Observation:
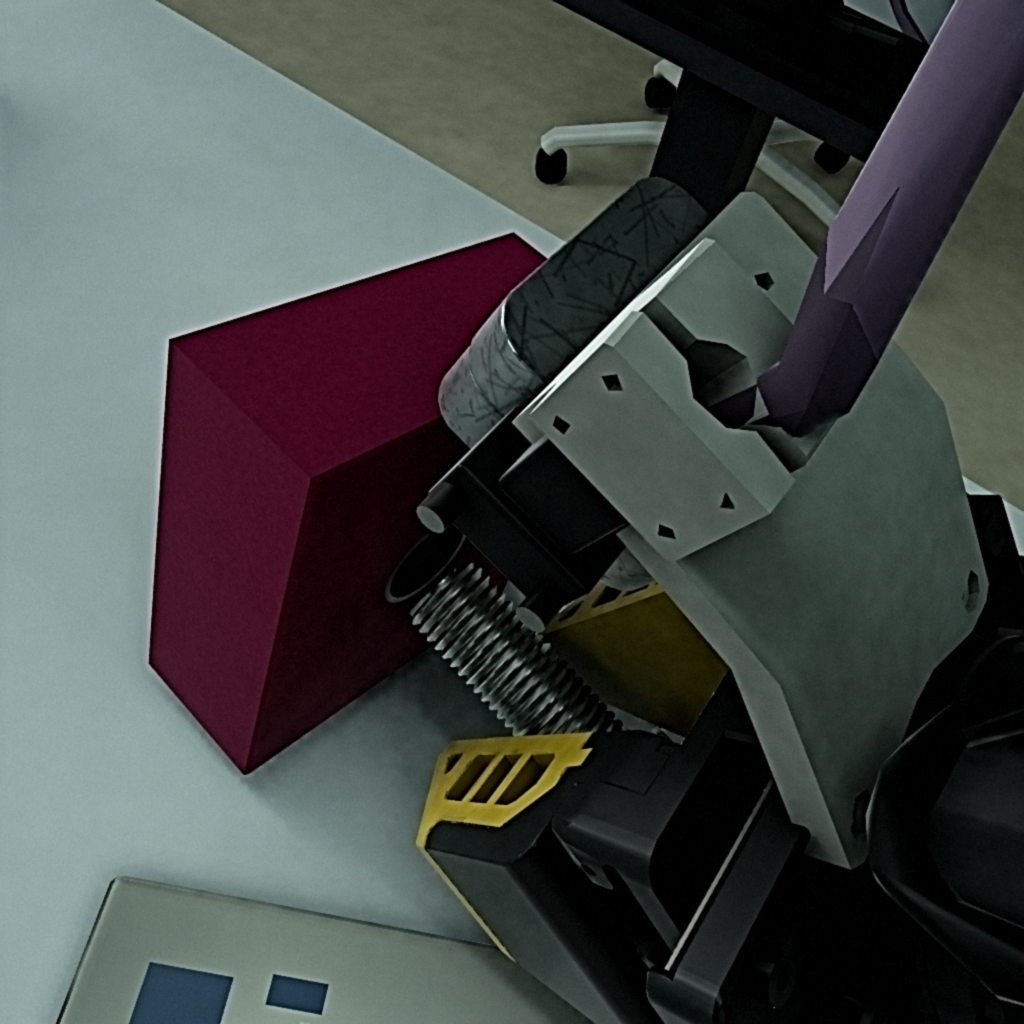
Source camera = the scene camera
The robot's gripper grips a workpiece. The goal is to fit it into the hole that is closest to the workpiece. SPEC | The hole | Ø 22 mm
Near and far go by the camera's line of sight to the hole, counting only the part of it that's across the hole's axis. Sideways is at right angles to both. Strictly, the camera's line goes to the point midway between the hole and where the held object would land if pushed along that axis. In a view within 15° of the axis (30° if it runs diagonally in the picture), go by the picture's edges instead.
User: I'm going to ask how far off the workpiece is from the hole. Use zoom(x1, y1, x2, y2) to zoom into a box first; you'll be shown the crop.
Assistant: zoom(270, 430, 630, 790)
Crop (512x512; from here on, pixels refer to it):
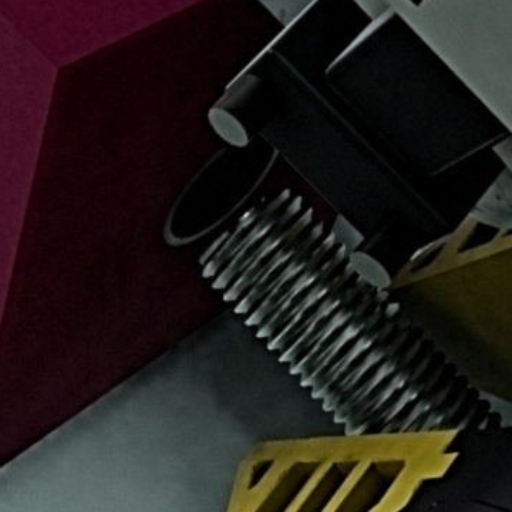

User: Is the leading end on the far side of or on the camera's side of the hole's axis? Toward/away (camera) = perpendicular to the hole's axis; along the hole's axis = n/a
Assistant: far side

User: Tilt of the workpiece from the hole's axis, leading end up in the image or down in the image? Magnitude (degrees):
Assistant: up, 3 deg

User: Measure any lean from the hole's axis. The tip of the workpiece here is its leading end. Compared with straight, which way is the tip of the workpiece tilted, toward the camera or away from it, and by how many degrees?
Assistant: Toward the camera, 14°

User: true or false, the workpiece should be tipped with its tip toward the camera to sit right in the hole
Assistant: false
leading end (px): (240, 221)
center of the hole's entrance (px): (224, 185)
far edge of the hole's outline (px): (240, 201)
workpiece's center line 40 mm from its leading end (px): (416, 415)
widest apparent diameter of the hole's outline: 143 px
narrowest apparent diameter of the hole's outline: 47 px
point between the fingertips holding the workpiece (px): (332, 397)
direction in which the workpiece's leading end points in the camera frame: [-0.68, -0.73, 0.06]
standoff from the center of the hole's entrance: 5.5 mm
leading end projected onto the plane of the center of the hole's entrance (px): (215, 197)
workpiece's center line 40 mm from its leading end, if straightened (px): (428, 404)
